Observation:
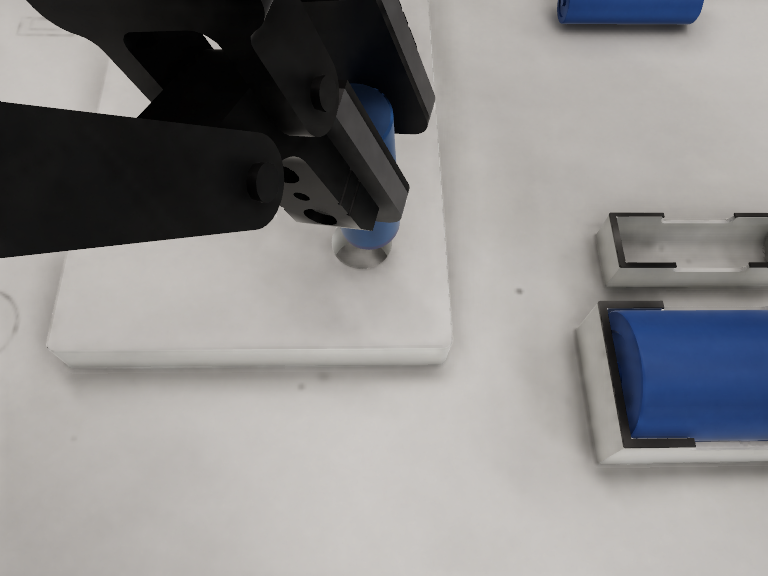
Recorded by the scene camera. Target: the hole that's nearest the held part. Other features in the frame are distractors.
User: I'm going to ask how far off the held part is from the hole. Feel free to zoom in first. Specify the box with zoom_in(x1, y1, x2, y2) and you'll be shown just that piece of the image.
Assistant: zoom_in(310, 180, 440, 310)
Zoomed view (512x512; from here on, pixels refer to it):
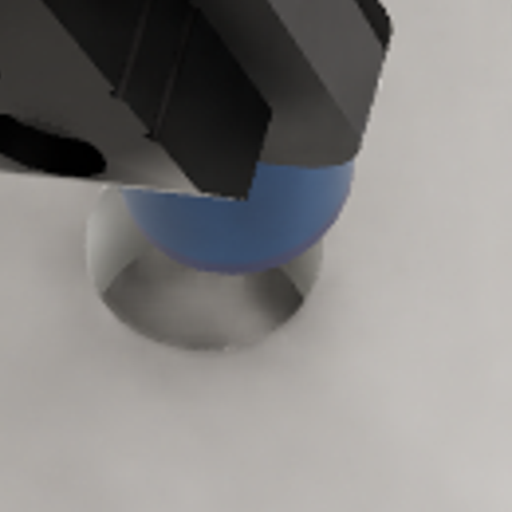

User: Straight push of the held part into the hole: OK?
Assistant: No. Swing the held part's rear end 6 deg to the right and 7 deg further from the camera, pivoting on its lower end. Shift the held part 2.1 mm to the left and 0.9 mm further from the camera. Then slide it straight in.
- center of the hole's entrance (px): [203, 245]
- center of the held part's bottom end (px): [236, 166]
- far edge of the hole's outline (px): [206, 144]
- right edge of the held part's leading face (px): [355, 165]
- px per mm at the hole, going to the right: 13.9
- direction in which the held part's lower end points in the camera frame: [0.06, 0.32, 0.95]
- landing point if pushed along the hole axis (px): [233, 257]
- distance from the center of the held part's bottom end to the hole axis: 2.3 mm
